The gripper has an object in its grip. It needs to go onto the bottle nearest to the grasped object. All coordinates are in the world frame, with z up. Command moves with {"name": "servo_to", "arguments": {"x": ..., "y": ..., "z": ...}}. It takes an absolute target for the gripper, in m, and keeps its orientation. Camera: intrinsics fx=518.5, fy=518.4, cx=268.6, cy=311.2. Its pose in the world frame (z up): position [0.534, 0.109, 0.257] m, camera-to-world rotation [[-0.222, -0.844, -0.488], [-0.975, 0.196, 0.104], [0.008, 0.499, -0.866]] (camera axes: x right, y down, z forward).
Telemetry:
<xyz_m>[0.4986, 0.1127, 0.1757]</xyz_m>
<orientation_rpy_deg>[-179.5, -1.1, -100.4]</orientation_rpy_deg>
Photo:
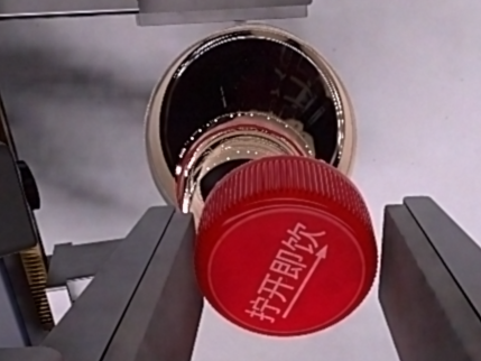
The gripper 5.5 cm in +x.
{"name": "servo_to", "arguments": {"x": 0.5536, "y": 0.1127, "z": 0.1757}}
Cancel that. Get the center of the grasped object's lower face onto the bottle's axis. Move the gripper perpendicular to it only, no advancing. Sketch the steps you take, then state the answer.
Now at [0.4986, 0.1127, 0.1757]
Move by [0.0009, 0.0073, 0.0000]
x: 0.4986 + 0.0009 = 0.4995
y: 0.1127 + 0.0073 = 0.1200
z: 0.1757 + 0.0000 = 0.1757
Answer: {"name": "servo_to", "arguments": {"x": 0.4995, "y": 0.1200, "z": 0.1757}}
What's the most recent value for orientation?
[-179.5, -1.1, -100.4]
